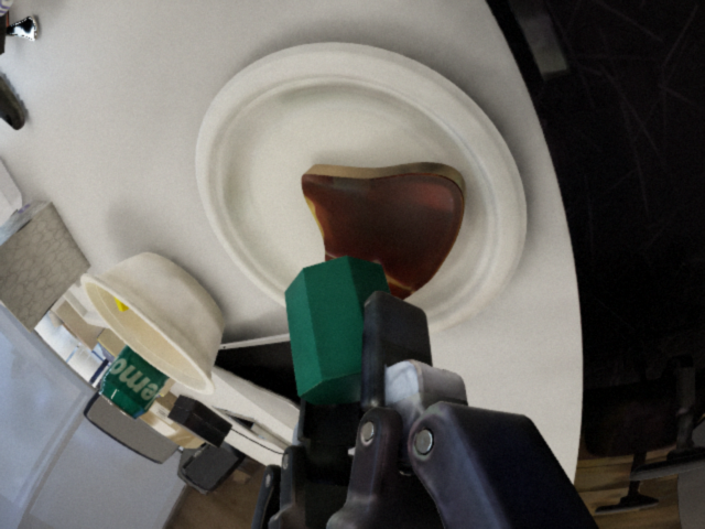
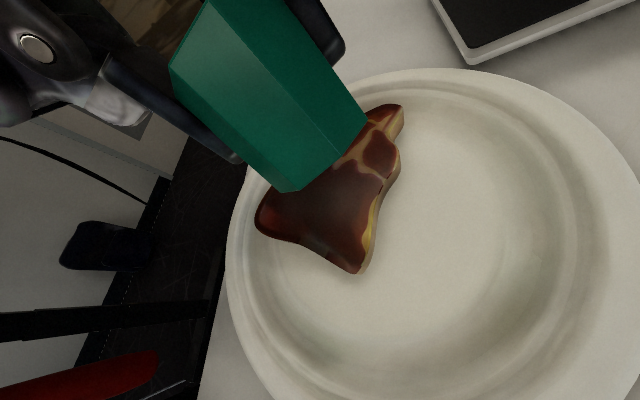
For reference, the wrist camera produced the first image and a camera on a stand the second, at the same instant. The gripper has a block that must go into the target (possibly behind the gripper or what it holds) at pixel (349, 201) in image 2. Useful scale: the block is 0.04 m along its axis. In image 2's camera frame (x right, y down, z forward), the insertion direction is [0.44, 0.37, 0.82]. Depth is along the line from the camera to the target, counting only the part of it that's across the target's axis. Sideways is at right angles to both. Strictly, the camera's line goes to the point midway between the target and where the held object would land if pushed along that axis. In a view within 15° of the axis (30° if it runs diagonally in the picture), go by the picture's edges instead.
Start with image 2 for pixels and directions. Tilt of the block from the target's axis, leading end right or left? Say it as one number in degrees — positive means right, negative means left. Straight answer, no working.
+3
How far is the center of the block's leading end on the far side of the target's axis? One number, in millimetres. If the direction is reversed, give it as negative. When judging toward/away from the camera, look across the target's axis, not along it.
+9.8
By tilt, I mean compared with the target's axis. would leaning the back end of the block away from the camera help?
no
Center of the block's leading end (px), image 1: (336, 288)
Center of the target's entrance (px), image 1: (338, 234)
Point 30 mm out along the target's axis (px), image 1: (309, 283)
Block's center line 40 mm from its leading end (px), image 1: (359, 388)
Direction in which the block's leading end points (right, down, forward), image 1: [-0.21, -0.79, 0.58]
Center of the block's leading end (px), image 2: (320, 153)
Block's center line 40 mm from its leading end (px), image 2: (225, 47)
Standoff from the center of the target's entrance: 23.2 mm
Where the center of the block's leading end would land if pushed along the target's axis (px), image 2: (343, 182)
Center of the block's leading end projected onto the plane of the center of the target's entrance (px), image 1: (356, 250)
